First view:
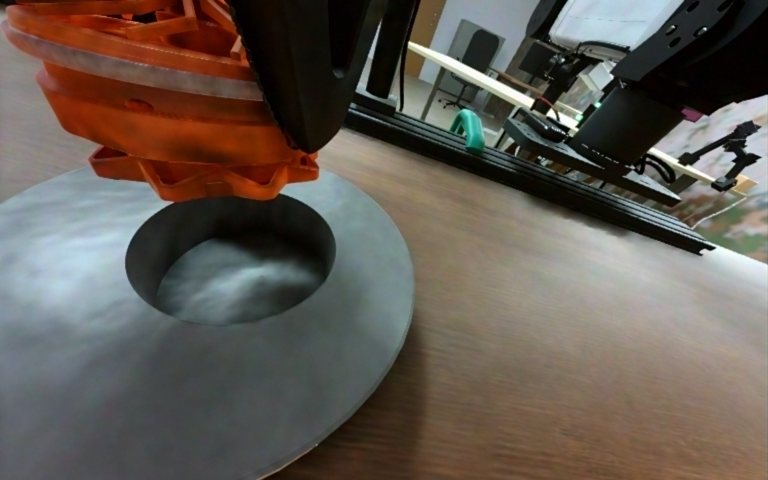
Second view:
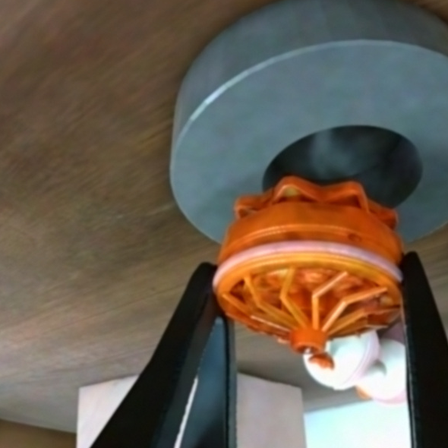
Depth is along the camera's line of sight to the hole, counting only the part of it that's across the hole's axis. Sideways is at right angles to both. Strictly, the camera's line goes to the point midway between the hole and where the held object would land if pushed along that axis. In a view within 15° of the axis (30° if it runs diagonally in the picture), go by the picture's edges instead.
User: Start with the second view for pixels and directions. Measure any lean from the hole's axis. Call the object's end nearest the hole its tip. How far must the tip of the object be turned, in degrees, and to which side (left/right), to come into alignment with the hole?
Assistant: 8.4 degrees, left
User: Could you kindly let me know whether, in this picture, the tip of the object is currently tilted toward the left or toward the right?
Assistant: The tip is tilted toward the right.
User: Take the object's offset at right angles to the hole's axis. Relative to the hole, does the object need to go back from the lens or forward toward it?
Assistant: Back from the lens, 6.4 mm.
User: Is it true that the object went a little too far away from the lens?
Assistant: No
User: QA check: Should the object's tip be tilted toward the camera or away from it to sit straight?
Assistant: The tip should be tilted 3.7° toward the camera.
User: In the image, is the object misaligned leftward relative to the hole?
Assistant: Yes
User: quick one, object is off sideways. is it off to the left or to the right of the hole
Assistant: to the left
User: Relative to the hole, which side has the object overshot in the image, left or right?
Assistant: Left
